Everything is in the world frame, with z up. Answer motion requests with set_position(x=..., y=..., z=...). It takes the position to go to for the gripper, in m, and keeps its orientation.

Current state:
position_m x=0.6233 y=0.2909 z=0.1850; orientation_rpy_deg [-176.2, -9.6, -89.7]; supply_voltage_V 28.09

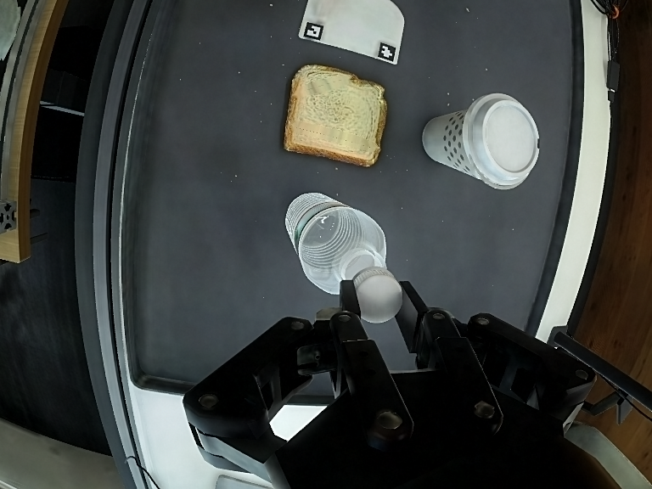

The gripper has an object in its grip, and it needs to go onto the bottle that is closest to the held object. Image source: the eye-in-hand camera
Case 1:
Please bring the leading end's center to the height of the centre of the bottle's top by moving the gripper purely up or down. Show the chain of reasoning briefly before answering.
Now at x=0.6233 y=0.2909 z=0.1850
Move by x=0.0000 y=0.0000 z=-0.0062
x: 0.6233 + 0.0000 = 0.6233
y: 0.2909 + 0.0000 = 0.2909
z: 0.1850 - 0.0062 = 0.1788
Answer: set_position(x=0.6233, y=0.2909, z=0.1788)
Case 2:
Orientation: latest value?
[-176.2, -9.6, -89.7]
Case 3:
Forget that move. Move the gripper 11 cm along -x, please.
set_position(x=0.5133, y=0.2909, z=0.1850)
